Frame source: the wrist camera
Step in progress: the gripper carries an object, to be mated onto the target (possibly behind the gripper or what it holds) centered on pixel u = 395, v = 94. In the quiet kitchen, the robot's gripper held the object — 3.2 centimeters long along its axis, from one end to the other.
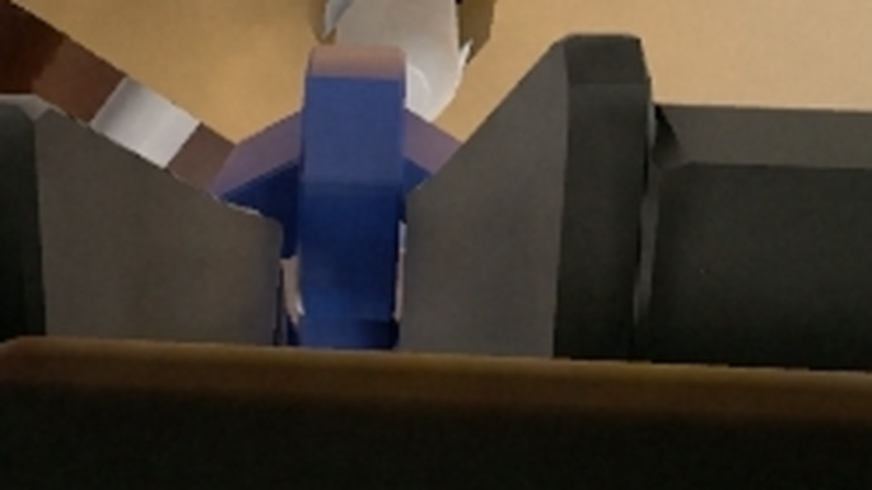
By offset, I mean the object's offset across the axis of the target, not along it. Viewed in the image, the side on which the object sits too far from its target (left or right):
Left
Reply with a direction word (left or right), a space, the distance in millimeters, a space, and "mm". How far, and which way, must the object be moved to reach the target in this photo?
right 2.6 mm
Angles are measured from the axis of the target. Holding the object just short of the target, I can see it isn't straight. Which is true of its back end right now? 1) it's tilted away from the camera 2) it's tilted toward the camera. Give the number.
2
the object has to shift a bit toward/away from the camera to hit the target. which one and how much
toward, 4.0 mm
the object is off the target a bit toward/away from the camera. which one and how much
away, 4.0 mm
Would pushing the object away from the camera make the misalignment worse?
Yes
